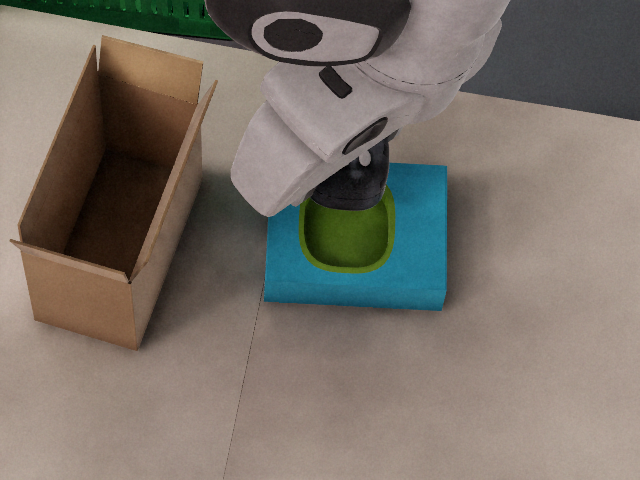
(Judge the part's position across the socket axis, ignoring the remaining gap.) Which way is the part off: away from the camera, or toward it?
away
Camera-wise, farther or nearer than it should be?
Farther
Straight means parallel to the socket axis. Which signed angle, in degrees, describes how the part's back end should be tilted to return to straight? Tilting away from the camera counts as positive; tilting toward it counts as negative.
-10°
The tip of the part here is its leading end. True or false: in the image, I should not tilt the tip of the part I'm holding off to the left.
True
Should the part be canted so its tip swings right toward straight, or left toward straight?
Right
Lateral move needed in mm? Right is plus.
6.1 mm
